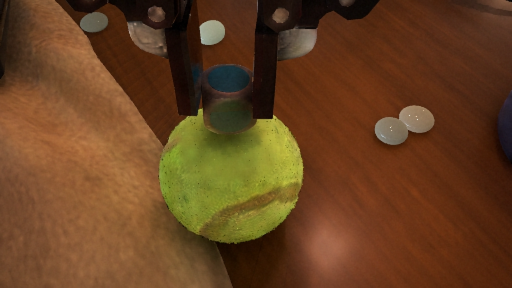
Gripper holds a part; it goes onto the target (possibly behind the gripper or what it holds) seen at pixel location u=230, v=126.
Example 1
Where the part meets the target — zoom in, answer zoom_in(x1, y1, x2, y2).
zoom_in(180, 50, 280, 150)
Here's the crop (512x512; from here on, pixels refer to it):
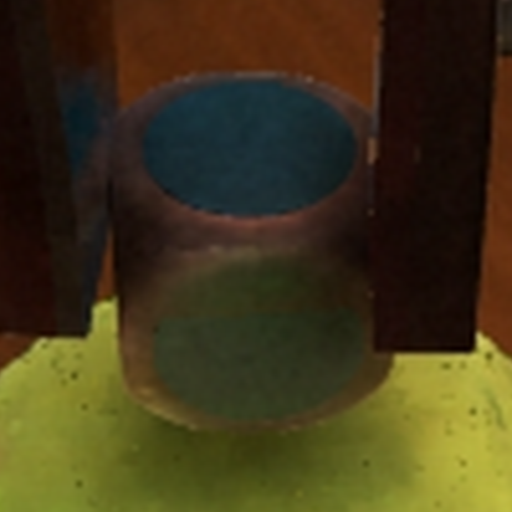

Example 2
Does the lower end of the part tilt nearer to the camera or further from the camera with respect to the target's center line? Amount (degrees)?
0°

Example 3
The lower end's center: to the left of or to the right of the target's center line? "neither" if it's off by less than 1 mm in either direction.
neither
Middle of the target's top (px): (257, 392)
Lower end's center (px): (249, 348)
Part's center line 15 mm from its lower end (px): (243, 207)
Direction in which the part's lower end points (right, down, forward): [-0.01, 0.63, 0.78]
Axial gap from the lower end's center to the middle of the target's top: 5 mm
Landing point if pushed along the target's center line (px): (250, 392)
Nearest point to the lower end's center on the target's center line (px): (256, 347)
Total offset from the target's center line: 1 mm
